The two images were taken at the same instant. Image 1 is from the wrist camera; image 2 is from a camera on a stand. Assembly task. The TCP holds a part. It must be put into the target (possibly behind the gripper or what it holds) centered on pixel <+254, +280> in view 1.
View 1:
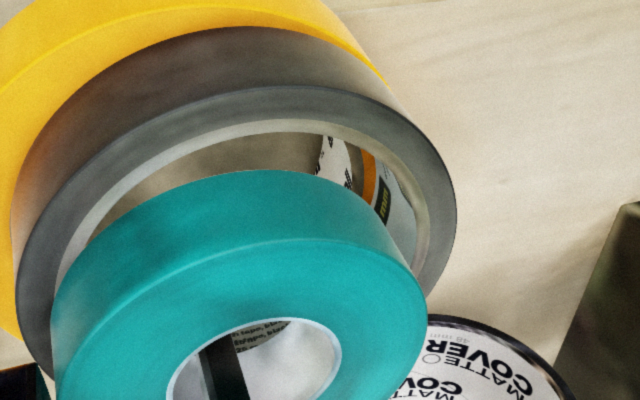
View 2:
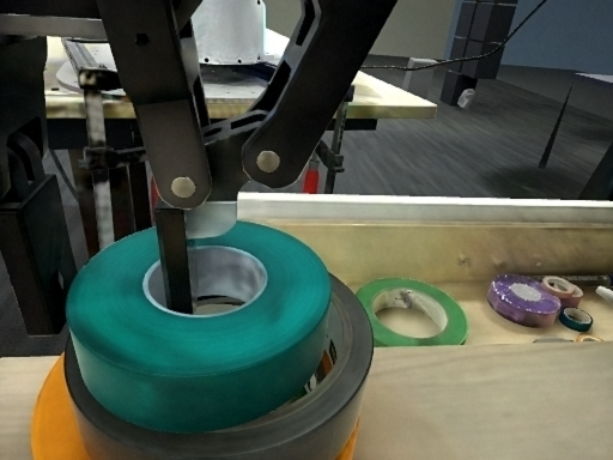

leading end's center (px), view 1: (232, 305)
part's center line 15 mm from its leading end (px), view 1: (250, 360)
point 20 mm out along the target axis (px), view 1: (283, 353)
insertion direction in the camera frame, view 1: [-0.34, -0.62, 0.71]
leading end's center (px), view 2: (209, 328)
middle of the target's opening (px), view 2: (227, 320)
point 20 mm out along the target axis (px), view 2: (226, 269)
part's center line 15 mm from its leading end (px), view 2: (207, 290)
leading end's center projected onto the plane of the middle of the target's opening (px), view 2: (209, 331)
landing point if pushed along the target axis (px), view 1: (231, 301)
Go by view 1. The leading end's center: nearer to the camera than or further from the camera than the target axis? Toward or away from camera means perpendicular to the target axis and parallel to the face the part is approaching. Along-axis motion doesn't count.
further
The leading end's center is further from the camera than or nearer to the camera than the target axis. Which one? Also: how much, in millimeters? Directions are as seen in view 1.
further, 4 mm
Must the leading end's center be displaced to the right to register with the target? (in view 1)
yes
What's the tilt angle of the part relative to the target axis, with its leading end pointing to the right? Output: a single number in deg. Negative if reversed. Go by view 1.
+1
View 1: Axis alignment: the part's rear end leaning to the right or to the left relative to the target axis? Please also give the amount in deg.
left, 1°
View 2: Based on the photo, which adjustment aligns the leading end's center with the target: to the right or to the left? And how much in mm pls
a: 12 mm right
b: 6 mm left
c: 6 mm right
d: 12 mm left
c
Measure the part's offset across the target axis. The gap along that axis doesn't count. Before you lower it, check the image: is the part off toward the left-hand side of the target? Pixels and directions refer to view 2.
Yes
